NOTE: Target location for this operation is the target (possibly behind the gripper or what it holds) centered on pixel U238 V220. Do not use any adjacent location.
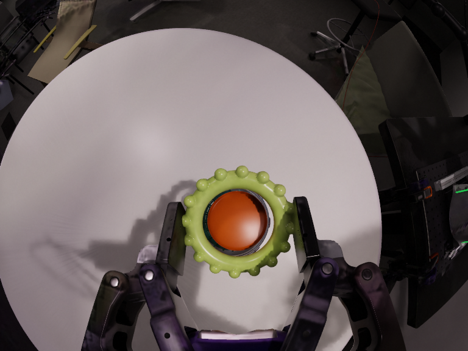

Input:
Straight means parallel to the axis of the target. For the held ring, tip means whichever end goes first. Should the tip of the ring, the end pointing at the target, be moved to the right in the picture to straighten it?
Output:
No
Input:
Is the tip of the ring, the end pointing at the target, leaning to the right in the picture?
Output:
Yes
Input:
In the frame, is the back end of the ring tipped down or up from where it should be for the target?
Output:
down
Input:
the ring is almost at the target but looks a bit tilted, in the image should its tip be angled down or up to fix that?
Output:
its tip should be angled down.
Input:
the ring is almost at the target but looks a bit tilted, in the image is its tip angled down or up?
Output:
its tip is angled up.
